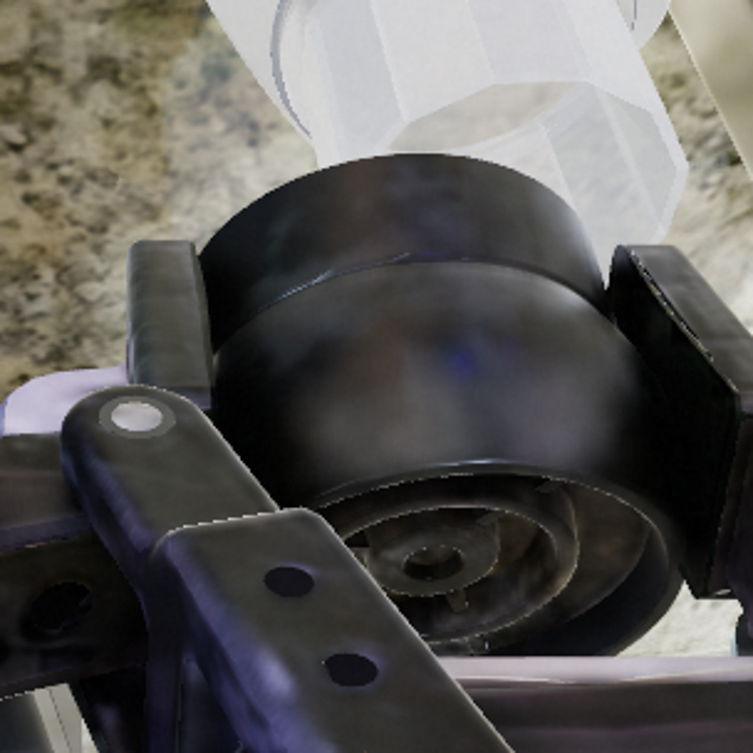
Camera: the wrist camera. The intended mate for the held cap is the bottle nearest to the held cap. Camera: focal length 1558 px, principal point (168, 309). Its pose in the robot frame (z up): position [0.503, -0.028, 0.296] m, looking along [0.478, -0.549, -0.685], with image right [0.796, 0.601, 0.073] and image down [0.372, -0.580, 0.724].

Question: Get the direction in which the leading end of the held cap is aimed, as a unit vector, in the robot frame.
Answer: [-0.01, 0.05, -1.00]
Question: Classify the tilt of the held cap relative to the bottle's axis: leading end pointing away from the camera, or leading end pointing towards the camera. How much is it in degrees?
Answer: Towards, 2 degrees
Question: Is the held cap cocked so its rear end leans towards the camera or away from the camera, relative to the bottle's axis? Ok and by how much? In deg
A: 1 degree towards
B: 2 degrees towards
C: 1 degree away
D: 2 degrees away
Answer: D
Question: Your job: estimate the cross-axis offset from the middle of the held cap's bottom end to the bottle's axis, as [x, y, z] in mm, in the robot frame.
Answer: [10.3, 12.7, 0.0]
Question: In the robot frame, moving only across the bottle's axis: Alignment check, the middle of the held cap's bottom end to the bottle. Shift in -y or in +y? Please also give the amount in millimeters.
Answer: +y, 12.7 mm
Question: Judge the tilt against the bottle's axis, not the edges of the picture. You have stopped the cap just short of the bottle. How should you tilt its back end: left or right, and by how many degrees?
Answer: Right, 2°
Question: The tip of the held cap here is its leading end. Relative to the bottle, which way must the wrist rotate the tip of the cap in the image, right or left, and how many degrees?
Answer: Left, 2 degrees
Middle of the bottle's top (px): (509, 208)
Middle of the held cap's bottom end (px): (386, 301)
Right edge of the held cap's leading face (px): (594, 251)
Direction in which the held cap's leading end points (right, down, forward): [-0.05, -0.76, 0.65]
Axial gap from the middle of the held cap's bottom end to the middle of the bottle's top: 10.2 mm
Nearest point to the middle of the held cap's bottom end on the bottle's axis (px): (529, 270)
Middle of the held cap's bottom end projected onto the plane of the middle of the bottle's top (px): (371, 239)
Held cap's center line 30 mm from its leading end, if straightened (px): (436, 516)
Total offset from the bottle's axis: 16.4 mm
